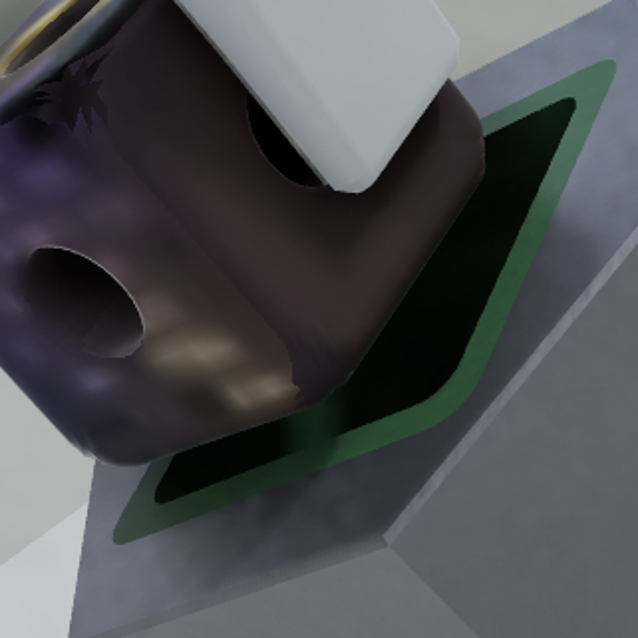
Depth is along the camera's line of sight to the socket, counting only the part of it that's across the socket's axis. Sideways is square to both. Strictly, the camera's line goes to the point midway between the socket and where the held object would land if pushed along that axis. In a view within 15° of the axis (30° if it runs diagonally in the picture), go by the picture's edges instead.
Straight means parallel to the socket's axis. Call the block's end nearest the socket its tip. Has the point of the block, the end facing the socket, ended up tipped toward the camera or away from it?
Toward the camera
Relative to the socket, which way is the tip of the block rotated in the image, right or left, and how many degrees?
Left, 2.8 degrees
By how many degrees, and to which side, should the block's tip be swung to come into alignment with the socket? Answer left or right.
2.8 degrees, right
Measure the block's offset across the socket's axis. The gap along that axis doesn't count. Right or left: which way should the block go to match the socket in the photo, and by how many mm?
Right, 4.8 mm
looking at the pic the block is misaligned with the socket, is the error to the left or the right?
to the left
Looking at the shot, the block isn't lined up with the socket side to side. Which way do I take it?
Right
